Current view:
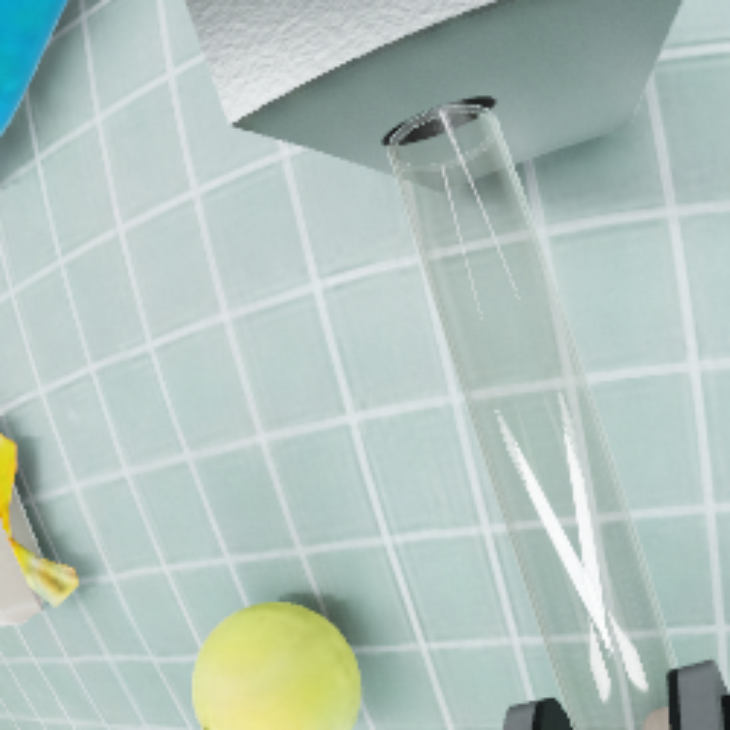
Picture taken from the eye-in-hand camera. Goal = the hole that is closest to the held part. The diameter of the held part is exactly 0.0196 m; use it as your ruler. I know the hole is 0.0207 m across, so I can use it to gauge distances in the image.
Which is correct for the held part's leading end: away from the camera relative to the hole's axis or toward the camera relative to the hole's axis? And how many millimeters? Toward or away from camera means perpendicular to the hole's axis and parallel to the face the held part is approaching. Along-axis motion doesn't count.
Can't tell exactly from this view: somewhere between 4 mm toward and 6 mm away. I'd look again from closer, or from another side.

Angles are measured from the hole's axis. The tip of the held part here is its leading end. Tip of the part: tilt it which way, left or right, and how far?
2° to the left

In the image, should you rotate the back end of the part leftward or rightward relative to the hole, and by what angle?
Rightward, 2°

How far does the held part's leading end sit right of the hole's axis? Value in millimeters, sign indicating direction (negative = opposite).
0

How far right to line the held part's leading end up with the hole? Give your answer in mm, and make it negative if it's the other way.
0

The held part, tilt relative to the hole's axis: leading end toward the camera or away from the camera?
away

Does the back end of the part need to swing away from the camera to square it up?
Yes
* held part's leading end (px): (442, 137)
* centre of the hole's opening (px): (439, 121)
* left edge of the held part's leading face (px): (387, 156)
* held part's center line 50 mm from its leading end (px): (530, 404)
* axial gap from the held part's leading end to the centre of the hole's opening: 3 mm
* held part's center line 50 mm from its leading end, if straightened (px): (542, 398)
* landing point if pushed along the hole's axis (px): (436, 120)
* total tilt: 19 deg
